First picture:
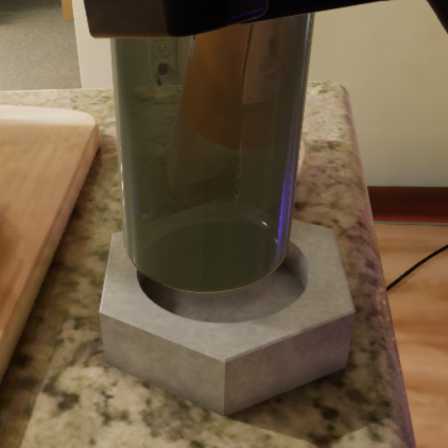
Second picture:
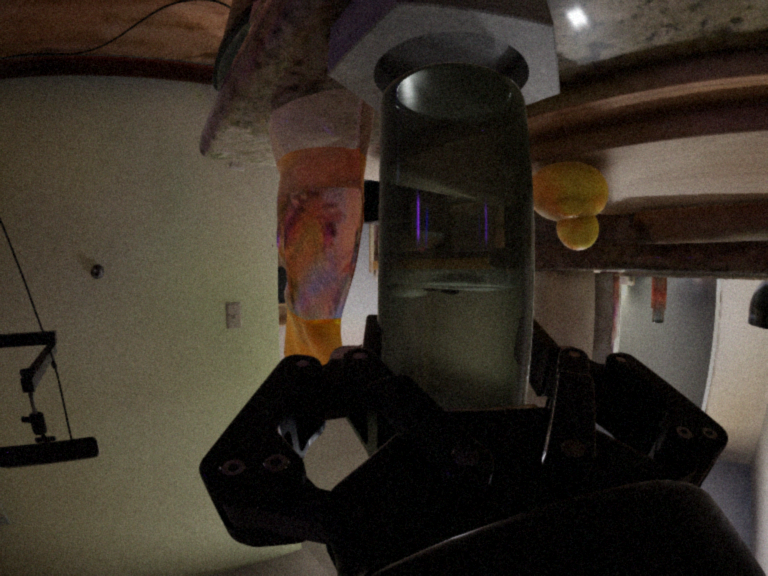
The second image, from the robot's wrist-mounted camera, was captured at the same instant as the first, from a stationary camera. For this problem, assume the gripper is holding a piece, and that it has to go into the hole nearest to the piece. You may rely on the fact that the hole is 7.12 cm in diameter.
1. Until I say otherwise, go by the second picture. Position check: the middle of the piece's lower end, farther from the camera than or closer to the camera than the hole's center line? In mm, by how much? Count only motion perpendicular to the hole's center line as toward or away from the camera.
farther, 10.0 mm
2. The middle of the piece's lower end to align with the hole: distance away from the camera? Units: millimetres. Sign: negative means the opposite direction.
-10.0
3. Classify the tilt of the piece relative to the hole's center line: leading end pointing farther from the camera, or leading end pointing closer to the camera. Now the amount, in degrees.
farther, 1°
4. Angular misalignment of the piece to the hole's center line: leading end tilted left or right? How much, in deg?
right, 1°
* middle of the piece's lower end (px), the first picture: (204, 250)
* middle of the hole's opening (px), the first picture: (221, 267)
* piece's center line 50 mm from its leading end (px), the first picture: (206, 144)
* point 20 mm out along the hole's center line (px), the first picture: (221, 228)
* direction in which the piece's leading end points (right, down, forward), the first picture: [0.11, 0.78, 0.62]
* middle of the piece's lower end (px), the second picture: (452, 94)
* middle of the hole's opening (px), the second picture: (451, 78)
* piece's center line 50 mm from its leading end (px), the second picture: (456, 192)
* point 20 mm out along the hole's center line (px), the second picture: (454, 115)
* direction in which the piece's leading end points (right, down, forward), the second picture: [0.01, -1.00, -0.04]
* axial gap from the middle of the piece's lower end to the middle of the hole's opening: 3.7 mm
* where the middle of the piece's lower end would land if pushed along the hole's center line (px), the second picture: (451, 88)
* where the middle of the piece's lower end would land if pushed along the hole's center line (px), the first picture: (204, 257)
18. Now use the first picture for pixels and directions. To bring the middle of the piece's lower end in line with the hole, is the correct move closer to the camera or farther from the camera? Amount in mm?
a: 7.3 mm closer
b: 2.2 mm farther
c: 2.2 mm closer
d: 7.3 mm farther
a
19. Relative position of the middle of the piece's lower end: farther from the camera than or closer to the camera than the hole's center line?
farther
